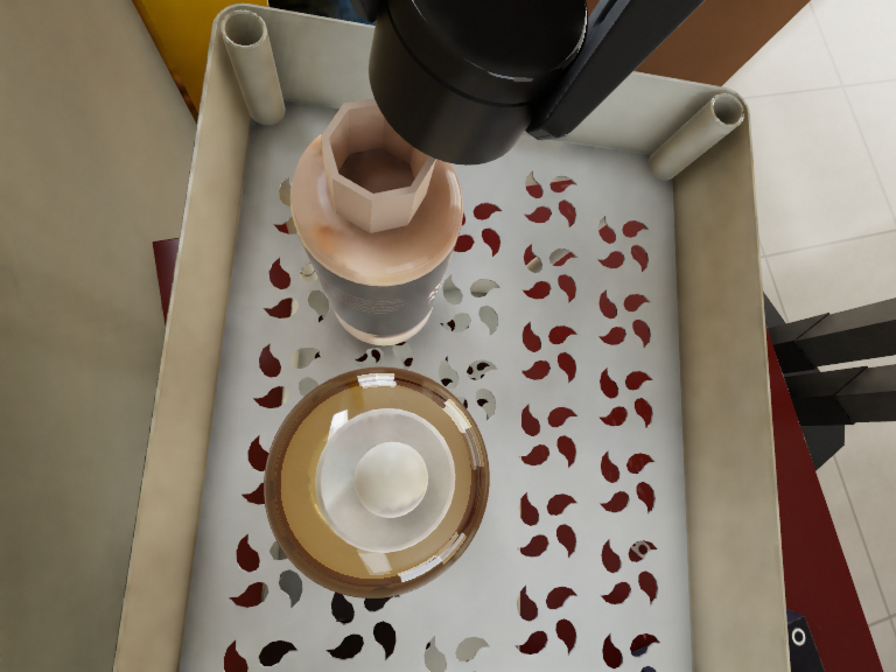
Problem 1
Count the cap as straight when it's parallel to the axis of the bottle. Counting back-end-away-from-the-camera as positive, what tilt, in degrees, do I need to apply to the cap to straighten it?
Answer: -2 degrees
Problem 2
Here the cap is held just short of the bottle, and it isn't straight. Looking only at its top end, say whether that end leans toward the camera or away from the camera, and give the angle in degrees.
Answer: Away from the camera, 2°
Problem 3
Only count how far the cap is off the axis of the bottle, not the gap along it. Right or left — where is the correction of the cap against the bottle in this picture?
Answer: Left
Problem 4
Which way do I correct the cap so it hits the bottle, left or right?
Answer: left
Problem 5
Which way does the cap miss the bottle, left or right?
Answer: right
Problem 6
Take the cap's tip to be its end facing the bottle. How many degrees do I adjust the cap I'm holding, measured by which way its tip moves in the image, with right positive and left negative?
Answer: 10°
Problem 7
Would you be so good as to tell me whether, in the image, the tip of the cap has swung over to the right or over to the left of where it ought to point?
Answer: It has swung 10° over to the left.
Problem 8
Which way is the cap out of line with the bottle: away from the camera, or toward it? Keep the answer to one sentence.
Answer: It is out of line away from the camera.
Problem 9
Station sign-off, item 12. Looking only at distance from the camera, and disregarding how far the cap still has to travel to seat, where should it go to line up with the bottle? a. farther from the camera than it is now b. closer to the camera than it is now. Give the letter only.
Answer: b
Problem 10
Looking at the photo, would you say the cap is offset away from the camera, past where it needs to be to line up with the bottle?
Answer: Yes
